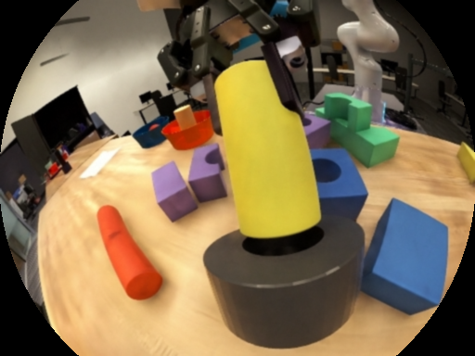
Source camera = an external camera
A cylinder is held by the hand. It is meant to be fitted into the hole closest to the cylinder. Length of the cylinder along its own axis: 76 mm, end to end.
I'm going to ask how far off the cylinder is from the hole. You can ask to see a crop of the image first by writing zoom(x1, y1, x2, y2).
zoom(150, 20, 410, 280)
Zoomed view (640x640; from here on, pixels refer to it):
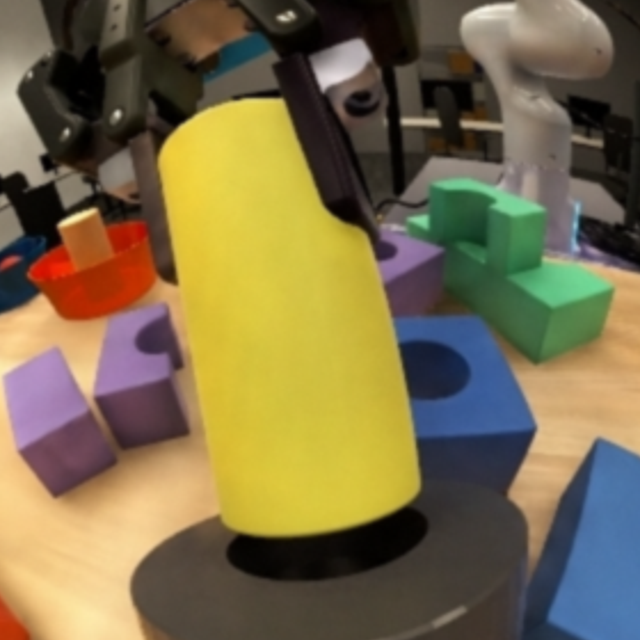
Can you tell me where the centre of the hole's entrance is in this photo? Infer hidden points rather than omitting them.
(325, 534)
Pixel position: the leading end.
(320, 502)
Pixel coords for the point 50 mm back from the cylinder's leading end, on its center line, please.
(269, 250)
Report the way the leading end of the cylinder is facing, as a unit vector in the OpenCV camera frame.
[0.19, 0.98, -0.06]
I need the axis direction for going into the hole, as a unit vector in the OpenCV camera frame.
[0.18, 0.98, -0.04]
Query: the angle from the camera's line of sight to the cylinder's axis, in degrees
75 degrees
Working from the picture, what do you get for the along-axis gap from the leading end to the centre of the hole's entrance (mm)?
6.7 mm
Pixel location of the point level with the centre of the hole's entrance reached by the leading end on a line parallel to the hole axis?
(325, 534)
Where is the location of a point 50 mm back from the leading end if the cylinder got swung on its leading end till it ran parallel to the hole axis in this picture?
(270, 249)
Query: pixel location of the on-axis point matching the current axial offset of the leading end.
(321, 502)
